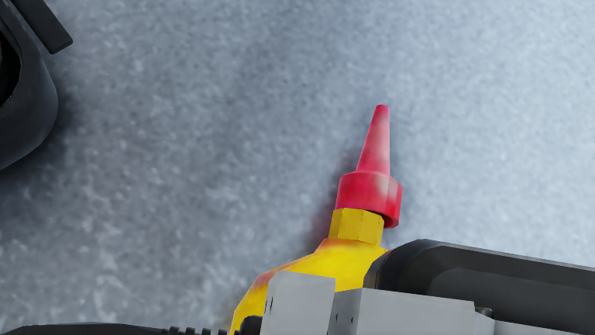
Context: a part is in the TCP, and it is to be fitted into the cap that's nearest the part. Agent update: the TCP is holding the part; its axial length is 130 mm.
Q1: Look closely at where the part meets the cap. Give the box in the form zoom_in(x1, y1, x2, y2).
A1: zoom_in(300, 160, 470, 330)
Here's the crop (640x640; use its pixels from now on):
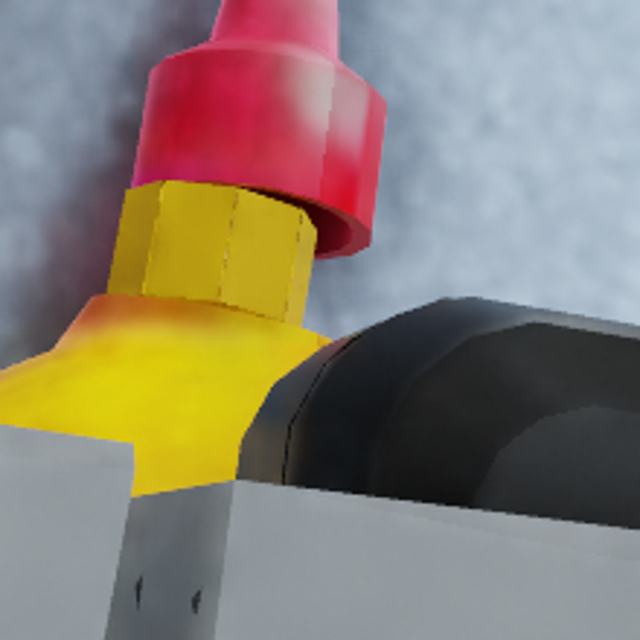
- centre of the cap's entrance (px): (250, 219)
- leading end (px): (221, 210)
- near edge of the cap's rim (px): (256, 187)
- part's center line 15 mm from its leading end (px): (189, 397)
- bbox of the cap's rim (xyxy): [148, 182, 354, 254]
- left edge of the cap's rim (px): (147, 201)
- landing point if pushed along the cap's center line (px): (225, 191)
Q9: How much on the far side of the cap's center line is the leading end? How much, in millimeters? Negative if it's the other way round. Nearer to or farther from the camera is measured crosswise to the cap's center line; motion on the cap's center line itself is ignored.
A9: -6.0
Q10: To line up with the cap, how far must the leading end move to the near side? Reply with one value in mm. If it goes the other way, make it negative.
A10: -6.0
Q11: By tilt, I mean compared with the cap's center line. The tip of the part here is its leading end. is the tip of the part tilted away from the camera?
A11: no
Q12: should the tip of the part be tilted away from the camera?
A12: yes
